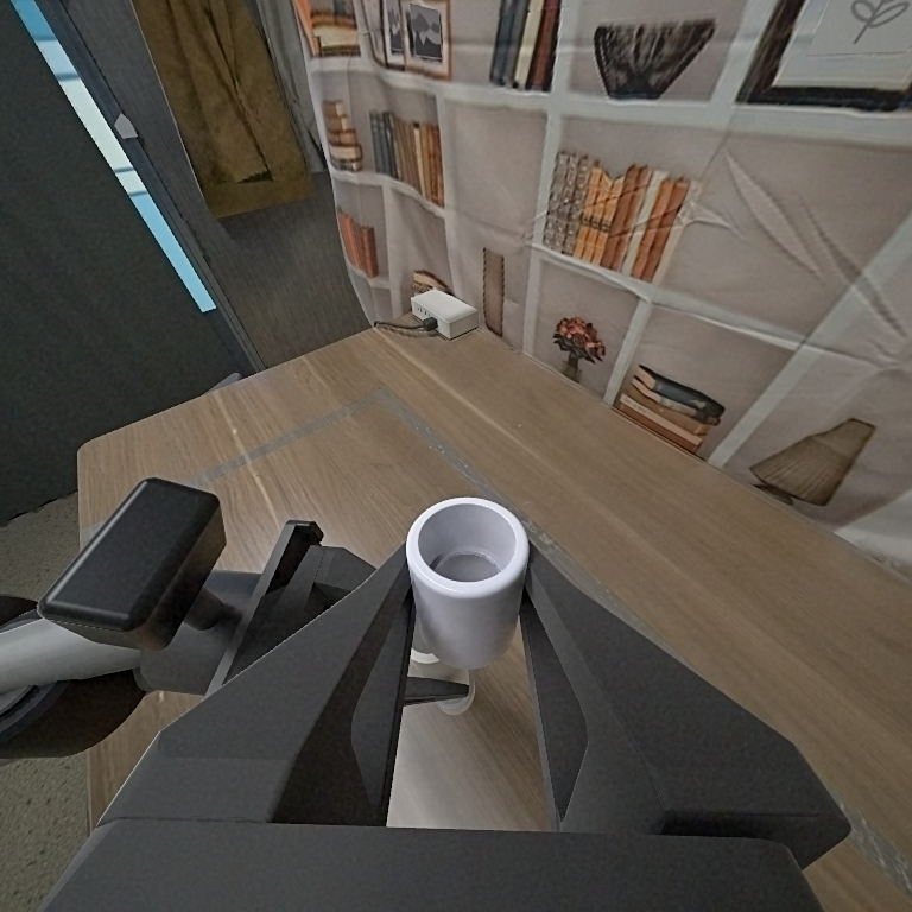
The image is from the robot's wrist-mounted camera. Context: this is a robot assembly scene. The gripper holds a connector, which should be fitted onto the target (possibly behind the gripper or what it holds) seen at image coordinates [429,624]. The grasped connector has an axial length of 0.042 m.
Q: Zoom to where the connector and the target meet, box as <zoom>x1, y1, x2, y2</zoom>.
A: <zoom>370, 450, 620, 700</zoom>
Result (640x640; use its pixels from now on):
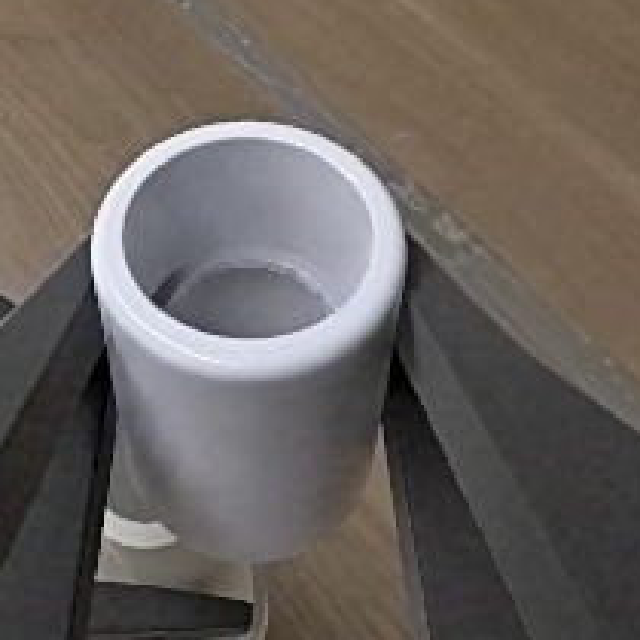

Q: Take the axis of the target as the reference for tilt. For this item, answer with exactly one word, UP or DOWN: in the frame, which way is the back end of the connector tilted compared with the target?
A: UP

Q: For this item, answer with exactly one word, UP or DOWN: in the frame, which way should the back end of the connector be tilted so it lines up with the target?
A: DOWN

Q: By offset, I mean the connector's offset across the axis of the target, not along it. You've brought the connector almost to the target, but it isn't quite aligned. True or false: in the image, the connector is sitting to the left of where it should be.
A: False

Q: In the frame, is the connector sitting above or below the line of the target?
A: Below
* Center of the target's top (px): (150, 448)
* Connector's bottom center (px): (249, 429)
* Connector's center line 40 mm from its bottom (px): (248, 239)
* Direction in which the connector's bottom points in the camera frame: [0.02, 0.79, 0.61]
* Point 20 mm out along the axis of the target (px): (134, 407)
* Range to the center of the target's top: 14.9 cm
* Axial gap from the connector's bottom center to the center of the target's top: 16.6 mm
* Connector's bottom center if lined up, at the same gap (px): (137, 415)
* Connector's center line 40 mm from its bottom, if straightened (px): (239, 312)
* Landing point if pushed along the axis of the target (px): (251, 462)
